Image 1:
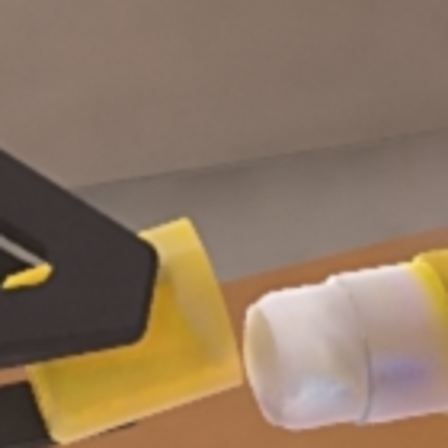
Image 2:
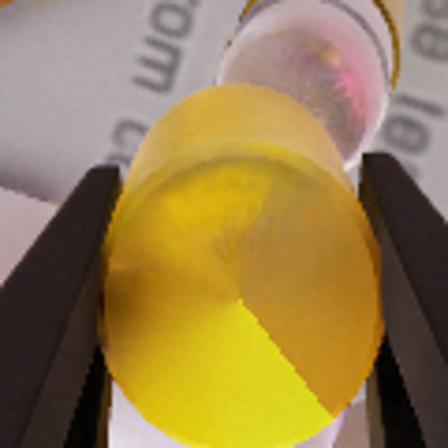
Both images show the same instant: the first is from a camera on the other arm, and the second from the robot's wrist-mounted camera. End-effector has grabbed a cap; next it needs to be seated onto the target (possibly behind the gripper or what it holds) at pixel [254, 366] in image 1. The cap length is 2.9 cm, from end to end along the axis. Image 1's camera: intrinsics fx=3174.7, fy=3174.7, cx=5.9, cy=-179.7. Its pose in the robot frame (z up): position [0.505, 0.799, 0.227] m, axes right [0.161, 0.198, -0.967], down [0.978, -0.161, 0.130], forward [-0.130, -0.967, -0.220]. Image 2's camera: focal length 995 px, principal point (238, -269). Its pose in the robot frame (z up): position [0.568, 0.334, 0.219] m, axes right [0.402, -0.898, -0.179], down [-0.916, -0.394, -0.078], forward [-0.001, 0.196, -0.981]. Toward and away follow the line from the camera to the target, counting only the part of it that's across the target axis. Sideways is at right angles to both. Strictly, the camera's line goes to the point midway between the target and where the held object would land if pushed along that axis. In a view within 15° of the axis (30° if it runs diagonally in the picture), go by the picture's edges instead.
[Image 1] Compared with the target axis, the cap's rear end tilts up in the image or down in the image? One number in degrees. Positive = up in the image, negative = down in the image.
-9

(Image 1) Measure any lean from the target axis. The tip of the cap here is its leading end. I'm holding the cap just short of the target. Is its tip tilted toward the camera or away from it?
Toward the camera.

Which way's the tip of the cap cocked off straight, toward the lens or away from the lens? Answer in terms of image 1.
Toward

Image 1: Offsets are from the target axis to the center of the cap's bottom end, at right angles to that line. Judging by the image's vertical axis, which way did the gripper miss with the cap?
Up

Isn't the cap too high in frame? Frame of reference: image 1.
Yes
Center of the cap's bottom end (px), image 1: (212, 300)
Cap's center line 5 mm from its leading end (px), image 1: (181, 311)
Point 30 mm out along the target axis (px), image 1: (61, 400)
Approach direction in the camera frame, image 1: [0.97, -0.13, 0.22]
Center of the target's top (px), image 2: (291, 108)
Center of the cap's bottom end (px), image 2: (237, 199)
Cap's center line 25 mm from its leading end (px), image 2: (240, 282)
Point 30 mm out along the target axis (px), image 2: (249, 205)
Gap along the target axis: 5.1 mm
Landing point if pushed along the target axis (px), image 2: (244, 183)
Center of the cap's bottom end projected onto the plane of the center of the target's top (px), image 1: (245, 295)

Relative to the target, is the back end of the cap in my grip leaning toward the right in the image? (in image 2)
Yes

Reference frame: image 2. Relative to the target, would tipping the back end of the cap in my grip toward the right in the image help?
No
